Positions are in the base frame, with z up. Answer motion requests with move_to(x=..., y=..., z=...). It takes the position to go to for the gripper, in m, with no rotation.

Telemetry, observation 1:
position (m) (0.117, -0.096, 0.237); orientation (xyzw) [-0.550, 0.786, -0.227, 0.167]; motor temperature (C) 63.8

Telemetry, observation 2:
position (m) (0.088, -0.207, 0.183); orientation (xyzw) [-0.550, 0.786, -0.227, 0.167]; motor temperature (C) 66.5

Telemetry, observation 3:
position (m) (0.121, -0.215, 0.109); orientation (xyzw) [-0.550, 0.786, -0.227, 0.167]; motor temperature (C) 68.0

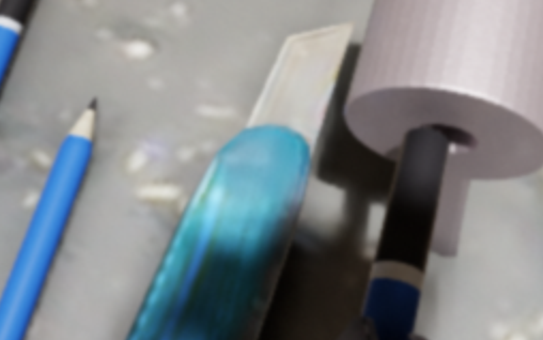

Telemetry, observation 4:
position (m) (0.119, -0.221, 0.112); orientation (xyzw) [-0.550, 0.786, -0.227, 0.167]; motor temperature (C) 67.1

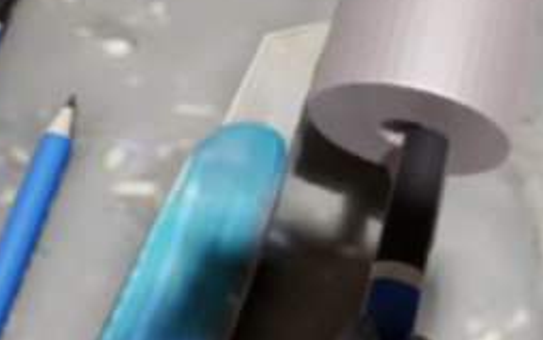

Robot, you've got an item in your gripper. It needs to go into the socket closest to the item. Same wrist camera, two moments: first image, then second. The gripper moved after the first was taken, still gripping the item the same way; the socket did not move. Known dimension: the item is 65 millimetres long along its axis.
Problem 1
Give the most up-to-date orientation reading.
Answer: [-0.550, 0.786, -0.227, 0.167]
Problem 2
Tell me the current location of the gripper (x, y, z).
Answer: (0.119, -0.221, 0.112)
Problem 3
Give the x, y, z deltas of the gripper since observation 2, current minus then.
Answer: (0.031, -0.014, -0.071)
